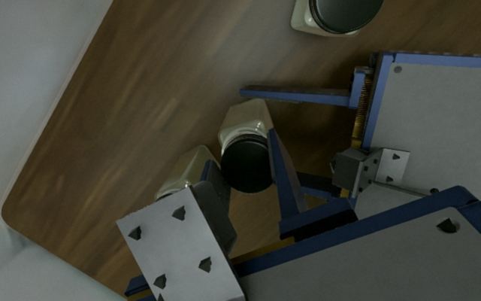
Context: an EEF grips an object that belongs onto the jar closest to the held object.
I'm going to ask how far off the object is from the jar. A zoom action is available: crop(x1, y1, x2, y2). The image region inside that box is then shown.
crop(200, 100, 310, 210)
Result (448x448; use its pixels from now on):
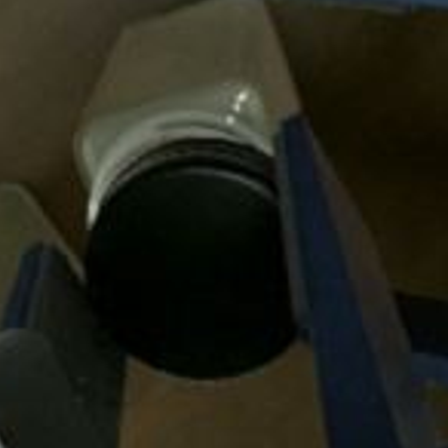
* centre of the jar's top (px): (187, 235)
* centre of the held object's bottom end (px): (207, 249)
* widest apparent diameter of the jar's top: 196 px
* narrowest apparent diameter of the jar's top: 176 px
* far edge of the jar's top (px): (178, 321)
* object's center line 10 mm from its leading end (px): (201, 270)
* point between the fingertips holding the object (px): (195, 244)
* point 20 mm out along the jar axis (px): (180, 286)
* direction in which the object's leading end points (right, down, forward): [0.14, -0.30, 0.94]
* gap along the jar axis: 5.2 mm
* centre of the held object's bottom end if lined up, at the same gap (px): (186, 247)
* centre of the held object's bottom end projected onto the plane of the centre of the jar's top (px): (208, 237)
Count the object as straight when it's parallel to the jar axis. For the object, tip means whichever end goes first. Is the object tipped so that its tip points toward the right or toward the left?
Its tip points toward the right.
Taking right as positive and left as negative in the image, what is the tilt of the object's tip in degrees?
4.0°
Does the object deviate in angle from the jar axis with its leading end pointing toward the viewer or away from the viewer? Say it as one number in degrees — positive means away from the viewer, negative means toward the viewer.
5.5
